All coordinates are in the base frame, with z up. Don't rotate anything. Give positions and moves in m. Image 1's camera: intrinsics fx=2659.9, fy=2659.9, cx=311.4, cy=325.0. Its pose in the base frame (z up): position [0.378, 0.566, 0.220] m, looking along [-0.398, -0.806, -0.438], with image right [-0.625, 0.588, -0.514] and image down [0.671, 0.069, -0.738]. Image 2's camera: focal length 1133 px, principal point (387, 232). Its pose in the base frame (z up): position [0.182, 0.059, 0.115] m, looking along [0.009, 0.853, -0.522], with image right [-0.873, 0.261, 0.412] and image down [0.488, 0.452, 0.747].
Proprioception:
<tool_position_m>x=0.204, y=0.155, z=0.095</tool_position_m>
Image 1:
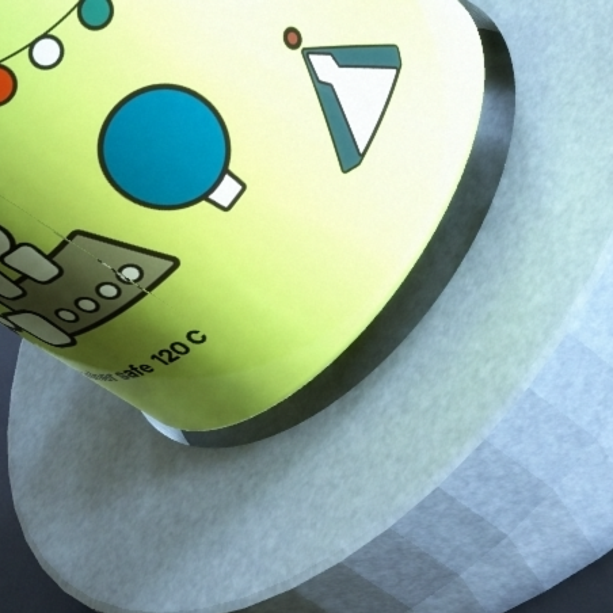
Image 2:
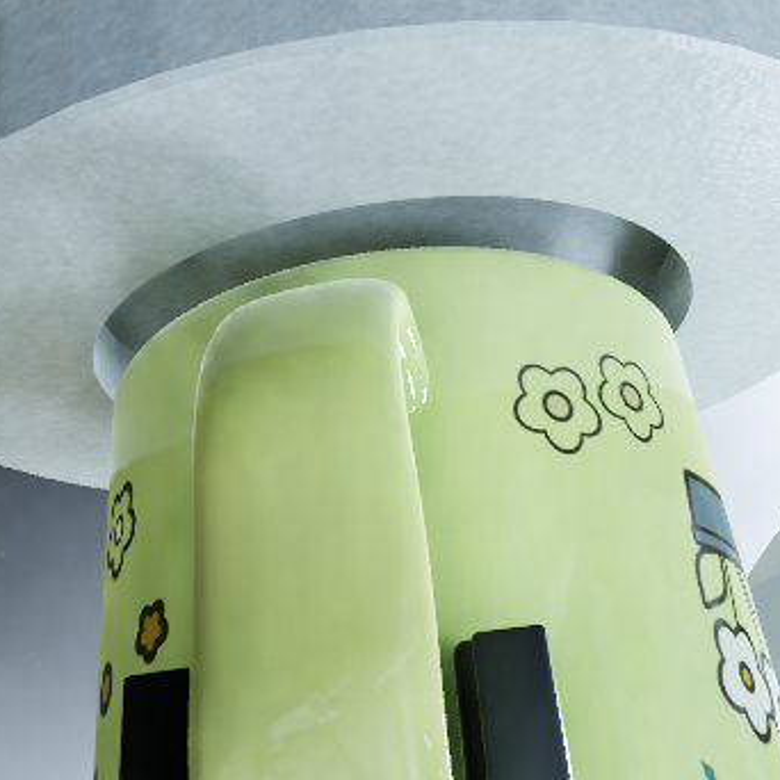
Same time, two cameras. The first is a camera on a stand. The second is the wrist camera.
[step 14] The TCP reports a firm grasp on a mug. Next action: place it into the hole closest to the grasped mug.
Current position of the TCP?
x=0.204, y=0.155, z=0.095

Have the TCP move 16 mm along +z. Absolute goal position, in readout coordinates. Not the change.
x=0.204, y=0.155, z=0.111

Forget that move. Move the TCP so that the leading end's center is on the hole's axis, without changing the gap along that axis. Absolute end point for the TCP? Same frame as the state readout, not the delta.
x=0.202, y=0.149, z=0.096
